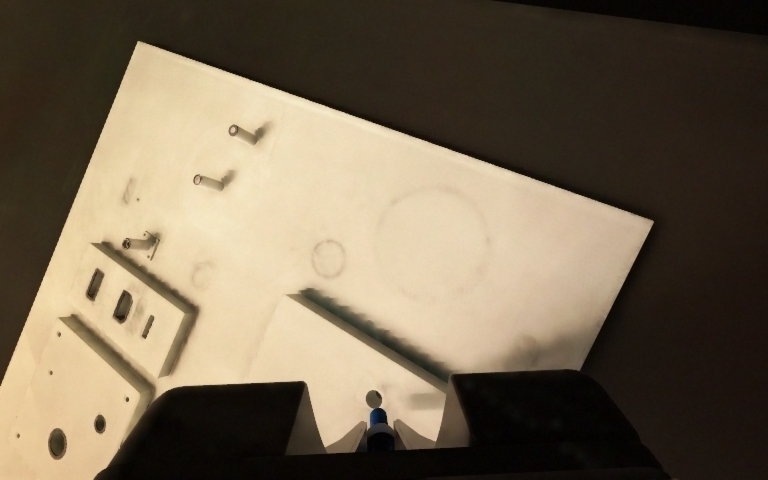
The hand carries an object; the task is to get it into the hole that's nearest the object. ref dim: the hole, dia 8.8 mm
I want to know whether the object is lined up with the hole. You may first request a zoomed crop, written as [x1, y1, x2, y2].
[320, 350, 450, 480]
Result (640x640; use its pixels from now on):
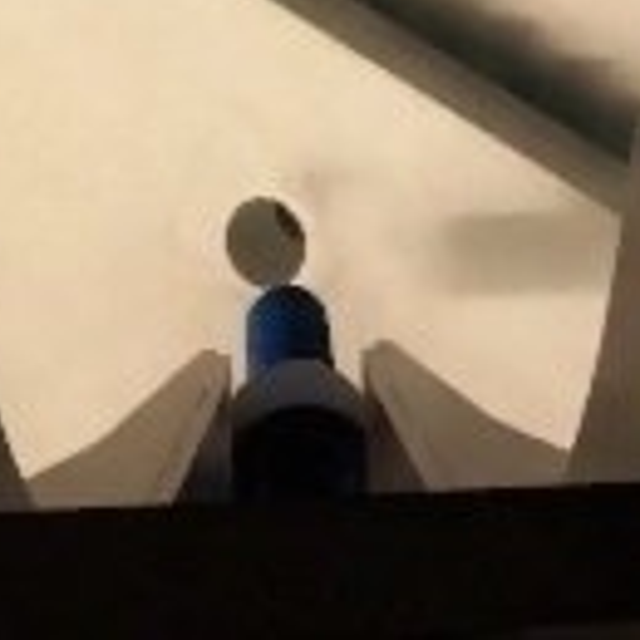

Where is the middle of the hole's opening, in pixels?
(265, 243)

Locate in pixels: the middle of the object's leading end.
(286, 324)

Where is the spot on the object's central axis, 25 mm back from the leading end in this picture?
(300, 464)

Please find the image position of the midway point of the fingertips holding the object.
(289, 391)

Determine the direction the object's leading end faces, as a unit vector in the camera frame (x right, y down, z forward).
[-0.06, 0.03, 1.00]

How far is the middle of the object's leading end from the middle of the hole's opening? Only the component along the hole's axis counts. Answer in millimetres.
14.5 mm

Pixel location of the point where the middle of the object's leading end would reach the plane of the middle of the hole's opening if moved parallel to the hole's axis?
(338, 274)

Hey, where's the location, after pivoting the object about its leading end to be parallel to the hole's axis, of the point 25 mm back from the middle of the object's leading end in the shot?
(173, 432)

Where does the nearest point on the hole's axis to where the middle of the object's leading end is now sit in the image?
(208, 290)

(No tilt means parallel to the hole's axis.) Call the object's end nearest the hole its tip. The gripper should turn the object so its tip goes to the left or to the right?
So the tip goes to the right.

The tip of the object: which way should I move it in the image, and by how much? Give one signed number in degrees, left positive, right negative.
-24°

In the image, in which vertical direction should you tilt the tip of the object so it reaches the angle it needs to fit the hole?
Down

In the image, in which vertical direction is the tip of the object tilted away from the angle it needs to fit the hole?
Up

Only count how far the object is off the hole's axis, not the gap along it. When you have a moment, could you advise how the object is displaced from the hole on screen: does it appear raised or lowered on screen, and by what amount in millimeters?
Lowered, 2.2 mm

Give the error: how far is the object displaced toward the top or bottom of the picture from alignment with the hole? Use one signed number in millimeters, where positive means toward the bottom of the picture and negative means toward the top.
+2.2 mm

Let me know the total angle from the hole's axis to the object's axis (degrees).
24 degrees
